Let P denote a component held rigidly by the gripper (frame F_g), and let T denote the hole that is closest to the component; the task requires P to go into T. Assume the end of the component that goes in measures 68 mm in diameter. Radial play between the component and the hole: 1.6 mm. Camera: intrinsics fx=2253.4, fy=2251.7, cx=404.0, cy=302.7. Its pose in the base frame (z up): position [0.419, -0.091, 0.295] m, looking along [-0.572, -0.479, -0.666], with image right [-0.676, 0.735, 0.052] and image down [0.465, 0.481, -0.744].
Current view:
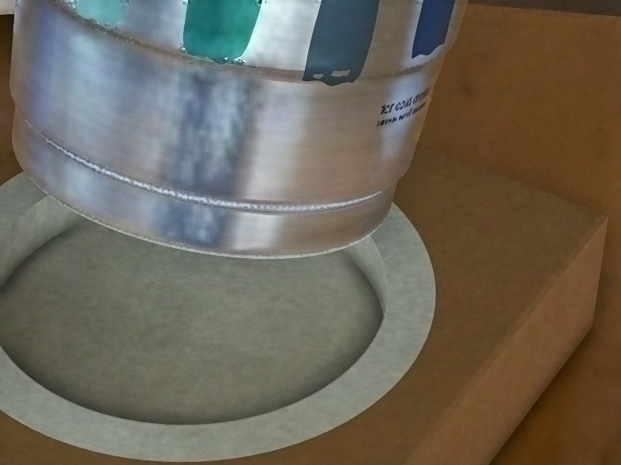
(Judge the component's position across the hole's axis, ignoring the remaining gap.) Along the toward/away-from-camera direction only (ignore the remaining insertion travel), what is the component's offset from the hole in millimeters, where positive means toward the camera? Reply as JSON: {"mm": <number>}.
{"mm": -2.3}
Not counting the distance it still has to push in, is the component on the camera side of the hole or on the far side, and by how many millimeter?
On the far side, 2.3 mm.
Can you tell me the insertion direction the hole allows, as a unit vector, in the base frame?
[0.00, 0.00, -1.00]
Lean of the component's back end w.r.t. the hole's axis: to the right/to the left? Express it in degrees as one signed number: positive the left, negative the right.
-10
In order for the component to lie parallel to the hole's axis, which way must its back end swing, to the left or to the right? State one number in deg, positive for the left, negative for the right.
+10
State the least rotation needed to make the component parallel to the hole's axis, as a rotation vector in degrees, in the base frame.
[-3, 18, 0]
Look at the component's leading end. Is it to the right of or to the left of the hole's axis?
Right
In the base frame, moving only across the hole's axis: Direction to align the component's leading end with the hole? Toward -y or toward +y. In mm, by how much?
-y, 0.3 mm
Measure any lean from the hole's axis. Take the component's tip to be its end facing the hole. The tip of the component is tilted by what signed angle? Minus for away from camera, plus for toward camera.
+15°
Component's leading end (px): (202, 173)
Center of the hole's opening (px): (187, 282)
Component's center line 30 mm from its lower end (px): (233, 10)
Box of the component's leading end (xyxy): [11, 95, 388, 261]
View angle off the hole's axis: 49°
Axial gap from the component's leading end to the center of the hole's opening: 23.1 mm
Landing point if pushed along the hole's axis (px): (203, 274)
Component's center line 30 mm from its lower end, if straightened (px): (201, 29)
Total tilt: 18°
